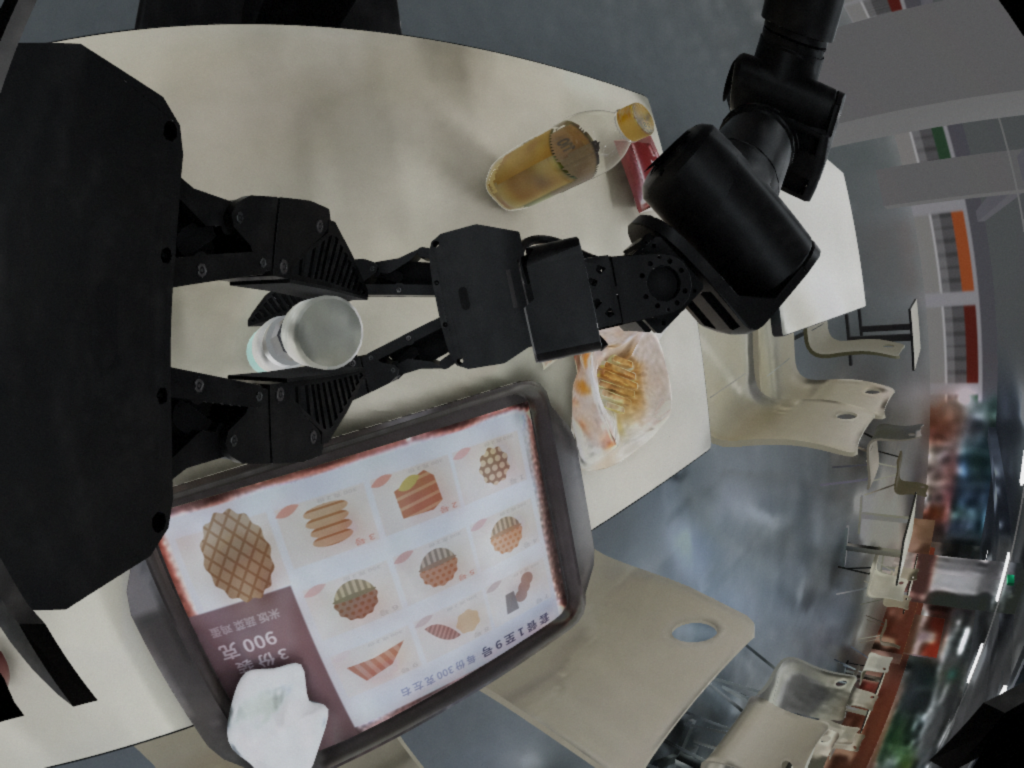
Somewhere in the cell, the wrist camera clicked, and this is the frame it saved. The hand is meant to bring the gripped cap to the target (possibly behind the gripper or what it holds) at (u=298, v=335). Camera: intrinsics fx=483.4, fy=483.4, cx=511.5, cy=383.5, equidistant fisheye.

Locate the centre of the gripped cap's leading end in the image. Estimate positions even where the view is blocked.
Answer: [313, 332]
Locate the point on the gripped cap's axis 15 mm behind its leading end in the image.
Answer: [322, 332]
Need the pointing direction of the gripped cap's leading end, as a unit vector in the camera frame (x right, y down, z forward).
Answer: [-0.64, -0.09, 0.77]
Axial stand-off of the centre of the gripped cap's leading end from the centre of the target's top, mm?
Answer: Hard to tell from nearly end-on: roughly 37 to 65 mm. A look from the side would help.
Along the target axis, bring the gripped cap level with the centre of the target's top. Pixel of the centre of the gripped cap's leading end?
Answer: [290, 344]
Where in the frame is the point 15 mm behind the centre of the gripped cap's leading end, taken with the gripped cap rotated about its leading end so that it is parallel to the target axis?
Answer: [321, 328]
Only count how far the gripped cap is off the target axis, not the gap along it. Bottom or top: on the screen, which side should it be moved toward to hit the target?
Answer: top
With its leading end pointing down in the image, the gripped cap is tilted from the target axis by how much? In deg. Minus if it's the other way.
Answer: -7
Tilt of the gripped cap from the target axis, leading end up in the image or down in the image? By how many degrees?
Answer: Up, 7 degrees
